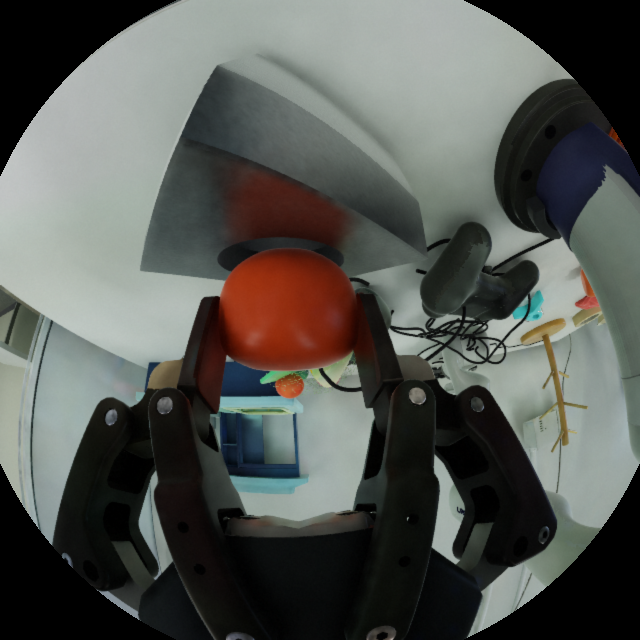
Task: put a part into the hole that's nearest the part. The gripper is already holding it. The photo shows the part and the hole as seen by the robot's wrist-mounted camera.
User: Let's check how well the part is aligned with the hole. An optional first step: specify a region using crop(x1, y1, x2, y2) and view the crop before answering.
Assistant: crop(180, 150, 430, 400)
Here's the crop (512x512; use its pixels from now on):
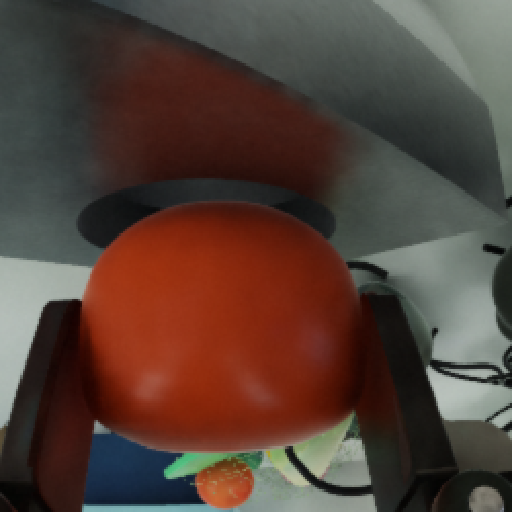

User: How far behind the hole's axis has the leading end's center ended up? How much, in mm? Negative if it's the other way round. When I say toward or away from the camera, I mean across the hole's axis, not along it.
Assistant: -5.8

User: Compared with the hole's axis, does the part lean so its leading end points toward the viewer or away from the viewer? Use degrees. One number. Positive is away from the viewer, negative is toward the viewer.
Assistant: -1

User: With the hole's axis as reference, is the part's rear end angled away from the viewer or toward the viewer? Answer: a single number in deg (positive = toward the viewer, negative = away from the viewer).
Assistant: -1

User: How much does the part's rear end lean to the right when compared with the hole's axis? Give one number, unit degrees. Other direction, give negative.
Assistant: 0

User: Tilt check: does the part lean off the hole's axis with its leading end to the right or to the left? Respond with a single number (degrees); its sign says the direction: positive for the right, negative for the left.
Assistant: 0

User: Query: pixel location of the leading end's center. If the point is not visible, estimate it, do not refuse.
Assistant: (219, 225)

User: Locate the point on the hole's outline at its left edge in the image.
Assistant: (80, 234)

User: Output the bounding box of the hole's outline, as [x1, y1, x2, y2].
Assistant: [77, 179, 335, 263]

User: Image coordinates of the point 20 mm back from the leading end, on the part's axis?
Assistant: (220, 322)

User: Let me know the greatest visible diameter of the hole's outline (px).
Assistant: 259

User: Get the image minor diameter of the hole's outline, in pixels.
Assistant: 84

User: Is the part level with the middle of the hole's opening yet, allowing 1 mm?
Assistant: yes
